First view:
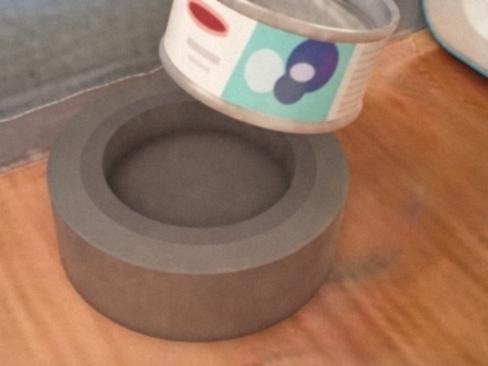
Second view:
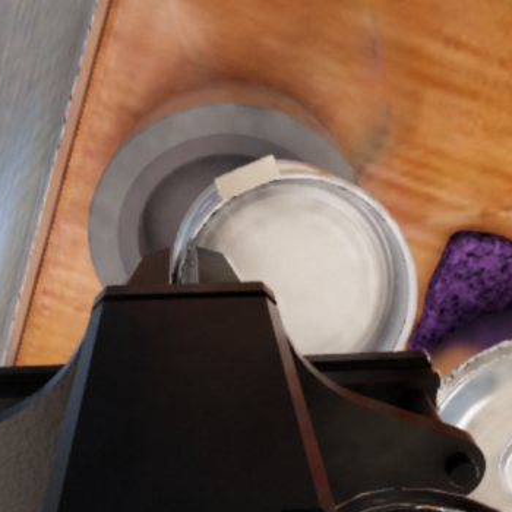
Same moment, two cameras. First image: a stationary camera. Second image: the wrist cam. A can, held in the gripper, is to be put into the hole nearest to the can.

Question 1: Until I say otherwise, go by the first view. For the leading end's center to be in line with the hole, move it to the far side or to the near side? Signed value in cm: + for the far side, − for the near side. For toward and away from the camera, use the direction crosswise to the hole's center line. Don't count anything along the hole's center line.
+0.2
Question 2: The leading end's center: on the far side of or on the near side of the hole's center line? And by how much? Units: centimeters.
0.2 cm to the near side
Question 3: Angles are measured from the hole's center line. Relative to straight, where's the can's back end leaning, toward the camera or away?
It's leaning away from the camera.
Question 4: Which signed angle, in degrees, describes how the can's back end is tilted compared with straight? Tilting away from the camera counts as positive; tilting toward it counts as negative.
+8°
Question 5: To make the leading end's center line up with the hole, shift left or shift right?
left
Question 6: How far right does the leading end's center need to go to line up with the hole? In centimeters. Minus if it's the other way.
-1.9
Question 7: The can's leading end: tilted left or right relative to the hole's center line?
left
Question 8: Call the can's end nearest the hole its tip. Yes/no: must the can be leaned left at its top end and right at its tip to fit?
yes
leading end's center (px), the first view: (261, 75)
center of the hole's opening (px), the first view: (199, 158)
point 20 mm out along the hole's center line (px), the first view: (200, 112)
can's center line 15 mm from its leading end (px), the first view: (275, 32)
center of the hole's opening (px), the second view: (228, 239)
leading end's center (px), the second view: (277, 264)
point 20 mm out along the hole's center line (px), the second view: (226, 265)
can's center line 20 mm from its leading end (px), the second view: (288, 282)
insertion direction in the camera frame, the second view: [0.02, -0.27, 0.96]
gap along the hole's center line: 3.8 cm
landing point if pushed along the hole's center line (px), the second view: (272, 215)
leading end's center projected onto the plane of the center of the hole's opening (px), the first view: (254, 165)
